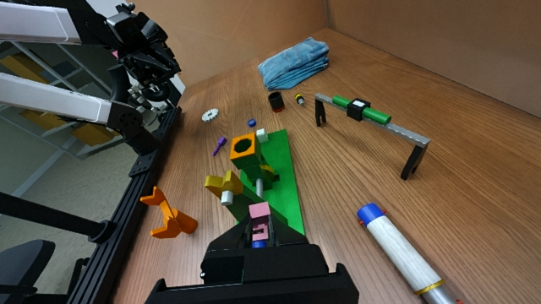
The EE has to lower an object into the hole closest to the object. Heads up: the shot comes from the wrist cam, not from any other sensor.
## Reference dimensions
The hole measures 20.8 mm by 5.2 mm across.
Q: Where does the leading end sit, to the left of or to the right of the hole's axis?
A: Right

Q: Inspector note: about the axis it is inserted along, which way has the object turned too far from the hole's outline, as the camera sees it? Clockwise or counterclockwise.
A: counterclockwise

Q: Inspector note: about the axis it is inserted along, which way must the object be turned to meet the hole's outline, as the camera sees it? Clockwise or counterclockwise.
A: clockwise

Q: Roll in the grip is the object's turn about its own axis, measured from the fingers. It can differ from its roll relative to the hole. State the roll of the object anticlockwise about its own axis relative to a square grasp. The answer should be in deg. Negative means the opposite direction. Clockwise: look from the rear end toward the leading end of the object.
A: +9
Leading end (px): (261, 225)
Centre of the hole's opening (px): (255, 231)
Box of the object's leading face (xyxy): [253, 222, 269, 229]
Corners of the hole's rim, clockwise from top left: (248, 230), (263, 228), (263, 232), (248, 235)
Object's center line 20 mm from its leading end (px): (260, 219)
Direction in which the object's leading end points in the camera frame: [0.00, 0.69, 0.73]
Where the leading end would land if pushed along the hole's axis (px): (265, 229)
